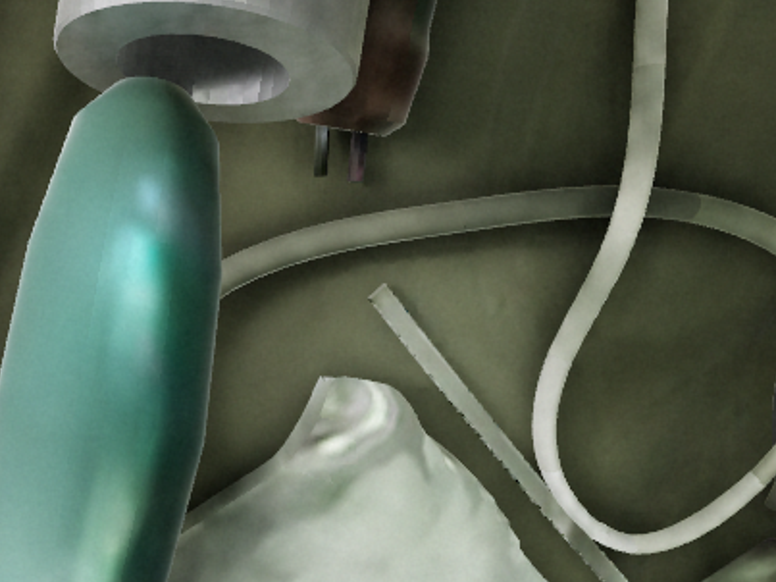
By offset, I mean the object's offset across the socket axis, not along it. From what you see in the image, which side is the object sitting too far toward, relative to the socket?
The left
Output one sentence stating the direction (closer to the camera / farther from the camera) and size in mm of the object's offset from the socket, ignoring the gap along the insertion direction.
The object is 5.8 mm farther from the camera.
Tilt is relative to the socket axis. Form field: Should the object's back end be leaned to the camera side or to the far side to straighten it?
The back end should be leaned 10.2° to the far side.
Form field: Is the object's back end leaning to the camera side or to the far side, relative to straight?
The back end leans 10.2° to the camera side.
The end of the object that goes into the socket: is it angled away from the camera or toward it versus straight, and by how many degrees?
Away from the camera, 10.2°
